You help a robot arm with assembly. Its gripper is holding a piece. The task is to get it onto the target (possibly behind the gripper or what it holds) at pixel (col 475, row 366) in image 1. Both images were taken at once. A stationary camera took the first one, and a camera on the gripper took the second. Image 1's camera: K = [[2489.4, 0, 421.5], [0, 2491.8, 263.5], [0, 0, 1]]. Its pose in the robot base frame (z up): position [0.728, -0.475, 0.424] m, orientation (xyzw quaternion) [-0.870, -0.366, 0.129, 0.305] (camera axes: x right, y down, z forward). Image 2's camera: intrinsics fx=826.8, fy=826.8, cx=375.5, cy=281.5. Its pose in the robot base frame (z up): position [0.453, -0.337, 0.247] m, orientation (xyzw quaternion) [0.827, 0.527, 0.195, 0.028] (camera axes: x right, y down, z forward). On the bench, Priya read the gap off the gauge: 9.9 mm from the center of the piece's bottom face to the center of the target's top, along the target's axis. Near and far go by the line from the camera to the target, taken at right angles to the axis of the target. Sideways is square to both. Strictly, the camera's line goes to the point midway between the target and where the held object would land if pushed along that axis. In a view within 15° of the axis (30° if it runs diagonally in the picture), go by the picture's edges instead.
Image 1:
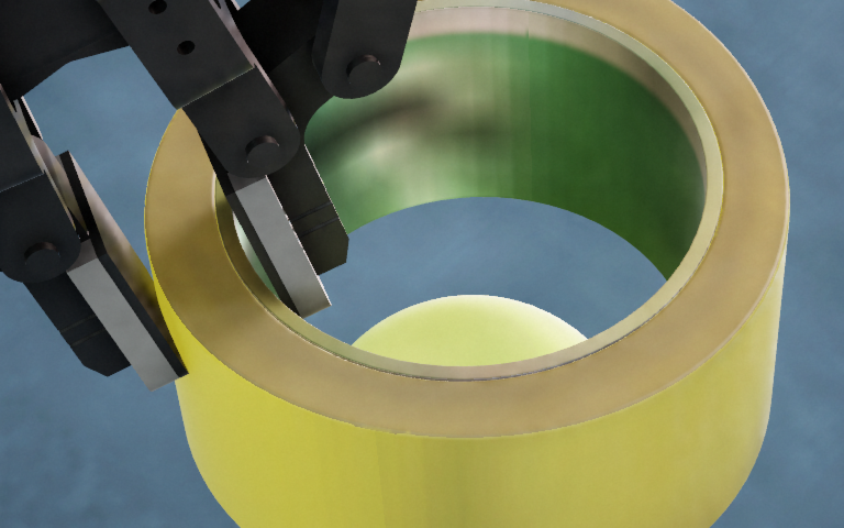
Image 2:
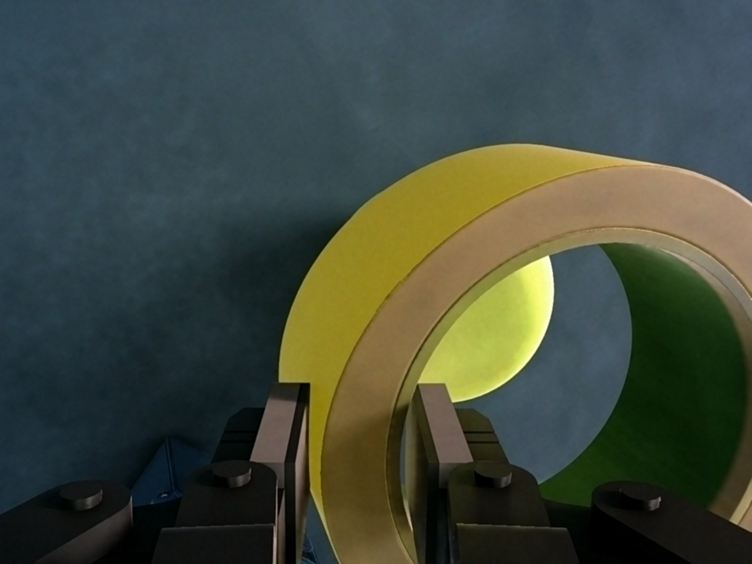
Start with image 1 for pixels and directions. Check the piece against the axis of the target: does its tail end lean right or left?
left

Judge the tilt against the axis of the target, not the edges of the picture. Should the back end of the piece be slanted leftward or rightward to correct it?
It should be slanted rightward.

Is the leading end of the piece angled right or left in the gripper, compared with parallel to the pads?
left

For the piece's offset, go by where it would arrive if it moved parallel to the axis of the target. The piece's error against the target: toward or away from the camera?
Toward

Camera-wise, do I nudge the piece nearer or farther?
farther

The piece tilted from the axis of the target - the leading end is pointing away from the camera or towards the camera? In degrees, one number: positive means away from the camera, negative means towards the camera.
0
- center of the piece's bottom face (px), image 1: (477, 360)
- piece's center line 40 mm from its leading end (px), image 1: (469, 211)
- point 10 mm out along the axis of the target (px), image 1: (476, 332)
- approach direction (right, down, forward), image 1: [0.00, 0.63, 0.78]
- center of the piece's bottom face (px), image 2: (492, 357)
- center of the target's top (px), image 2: (484, 322)
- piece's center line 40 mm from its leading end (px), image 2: (571, 420)
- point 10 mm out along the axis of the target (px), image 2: (501, 334)
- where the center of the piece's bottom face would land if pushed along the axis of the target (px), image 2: (476, 344)
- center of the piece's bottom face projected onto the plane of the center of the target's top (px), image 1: (476, 393)
